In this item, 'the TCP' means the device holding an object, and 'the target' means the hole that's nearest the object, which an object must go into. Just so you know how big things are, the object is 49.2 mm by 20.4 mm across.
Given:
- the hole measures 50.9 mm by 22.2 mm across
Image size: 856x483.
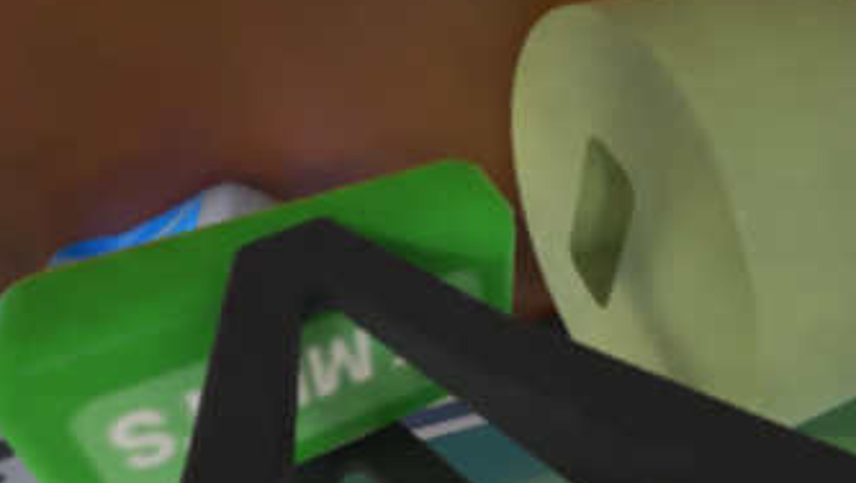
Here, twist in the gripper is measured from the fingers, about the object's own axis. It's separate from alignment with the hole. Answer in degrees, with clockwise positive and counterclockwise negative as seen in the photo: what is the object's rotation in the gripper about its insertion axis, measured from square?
-7°
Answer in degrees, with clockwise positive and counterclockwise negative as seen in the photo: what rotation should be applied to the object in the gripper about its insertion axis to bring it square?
+7°
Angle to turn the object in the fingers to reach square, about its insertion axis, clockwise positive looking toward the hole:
+7°
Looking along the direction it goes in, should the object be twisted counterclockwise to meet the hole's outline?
No.
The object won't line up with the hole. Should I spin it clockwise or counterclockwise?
Spin it 7° clockwise.
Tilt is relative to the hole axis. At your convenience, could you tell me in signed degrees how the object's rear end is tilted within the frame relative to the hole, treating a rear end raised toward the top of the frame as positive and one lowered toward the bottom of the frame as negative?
-2°
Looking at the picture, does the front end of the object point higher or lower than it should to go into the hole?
higher
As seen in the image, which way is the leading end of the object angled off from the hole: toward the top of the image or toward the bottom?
top
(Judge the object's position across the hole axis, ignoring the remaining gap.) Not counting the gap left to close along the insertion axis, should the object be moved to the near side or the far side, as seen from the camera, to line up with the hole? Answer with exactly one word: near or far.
far
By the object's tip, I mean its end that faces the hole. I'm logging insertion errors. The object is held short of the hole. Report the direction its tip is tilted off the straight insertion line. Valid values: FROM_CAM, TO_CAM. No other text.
FROM_CAM
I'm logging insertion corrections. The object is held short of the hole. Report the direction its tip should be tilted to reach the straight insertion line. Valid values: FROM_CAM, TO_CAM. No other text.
TO_CAM
